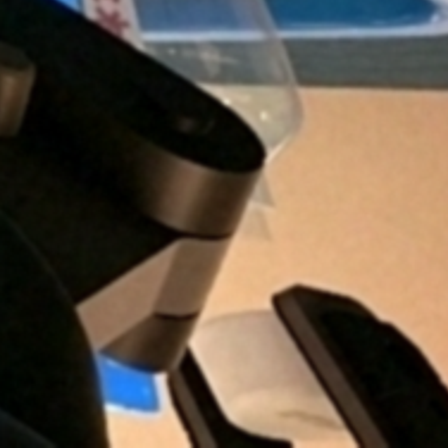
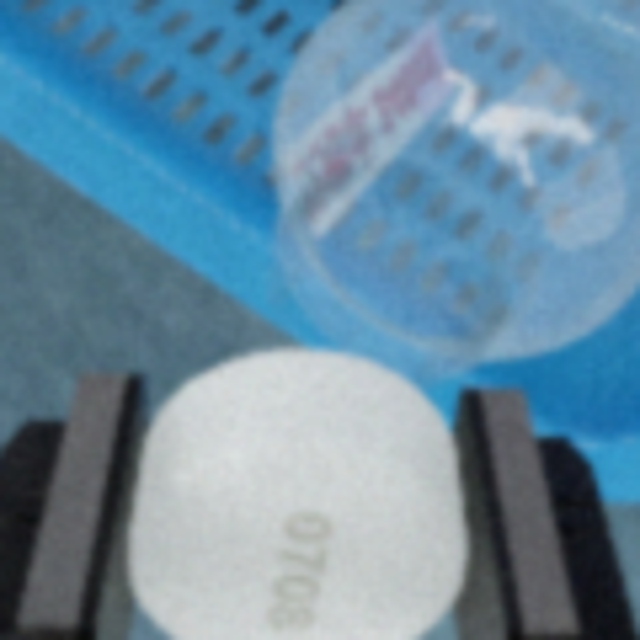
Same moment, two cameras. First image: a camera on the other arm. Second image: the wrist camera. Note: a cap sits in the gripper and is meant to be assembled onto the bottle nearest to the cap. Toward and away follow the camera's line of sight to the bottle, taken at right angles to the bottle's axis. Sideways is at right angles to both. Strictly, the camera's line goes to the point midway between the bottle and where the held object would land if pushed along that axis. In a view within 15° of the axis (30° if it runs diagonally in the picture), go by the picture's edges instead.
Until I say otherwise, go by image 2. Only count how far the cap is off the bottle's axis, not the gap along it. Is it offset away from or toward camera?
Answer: Away

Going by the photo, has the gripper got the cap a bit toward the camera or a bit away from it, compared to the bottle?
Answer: A bit away from the camera, 10 mm.

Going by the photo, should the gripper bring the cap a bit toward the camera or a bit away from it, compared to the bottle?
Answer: A bit toward the camera, 10 mm.

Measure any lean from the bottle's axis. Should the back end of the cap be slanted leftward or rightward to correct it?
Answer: It should be slanted leftward.

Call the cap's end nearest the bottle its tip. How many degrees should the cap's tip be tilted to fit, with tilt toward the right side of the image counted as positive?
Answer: 22.3°
